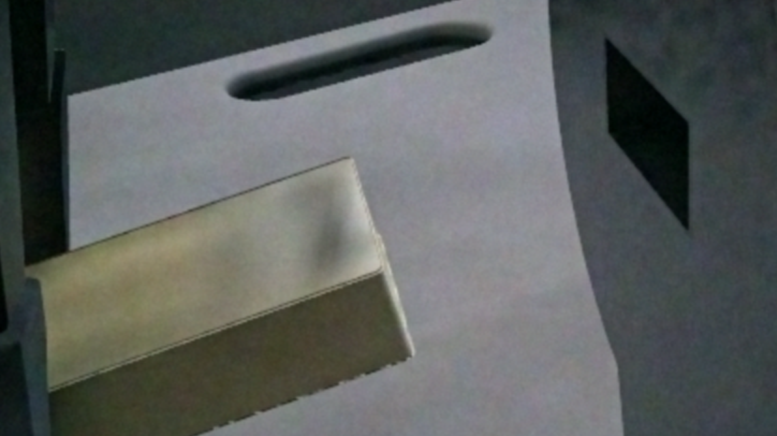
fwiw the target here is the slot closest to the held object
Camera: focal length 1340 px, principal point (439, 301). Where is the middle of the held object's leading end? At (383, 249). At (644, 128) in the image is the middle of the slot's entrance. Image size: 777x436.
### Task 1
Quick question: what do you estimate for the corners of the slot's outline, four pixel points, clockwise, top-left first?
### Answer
(605, 36), (688, 123), (688, 232), (608, 132)
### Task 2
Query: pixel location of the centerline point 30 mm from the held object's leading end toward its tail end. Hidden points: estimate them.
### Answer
(86, 352)
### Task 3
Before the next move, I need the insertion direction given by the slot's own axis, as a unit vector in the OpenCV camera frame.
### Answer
[0.98, -0.17, 0.12]
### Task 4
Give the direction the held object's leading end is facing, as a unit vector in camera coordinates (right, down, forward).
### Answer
[0.94, -0.33, 0.00]
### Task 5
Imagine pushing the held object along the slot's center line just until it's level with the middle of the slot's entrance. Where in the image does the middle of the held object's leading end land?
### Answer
(665, 202)
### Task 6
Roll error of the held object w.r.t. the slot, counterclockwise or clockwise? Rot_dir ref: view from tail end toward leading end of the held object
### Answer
Clockwise
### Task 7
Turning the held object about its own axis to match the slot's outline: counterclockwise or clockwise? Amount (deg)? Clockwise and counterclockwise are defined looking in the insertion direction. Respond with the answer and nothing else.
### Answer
Counterclockwise, 2 degrees
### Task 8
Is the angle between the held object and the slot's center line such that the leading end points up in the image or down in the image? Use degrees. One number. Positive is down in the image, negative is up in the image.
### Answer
-10
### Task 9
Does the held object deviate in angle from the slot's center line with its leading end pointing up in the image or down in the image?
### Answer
Up
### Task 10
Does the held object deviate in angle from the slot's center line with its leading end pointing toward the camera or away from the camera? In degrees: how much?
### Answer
Toward, 6 degrees
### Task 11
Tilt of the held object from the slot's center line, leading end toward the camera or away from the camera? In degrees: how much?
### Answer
Toward, 6 degrees
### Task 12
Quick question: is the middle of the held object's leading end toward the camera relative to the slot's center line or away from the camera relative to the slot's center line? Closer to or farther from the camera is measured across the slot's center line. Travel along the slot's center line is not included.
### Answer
Toward
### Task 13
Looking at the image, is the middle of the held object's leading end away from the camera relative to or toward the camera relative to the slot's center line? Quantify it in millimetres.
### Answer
Toward, 3.3 mm
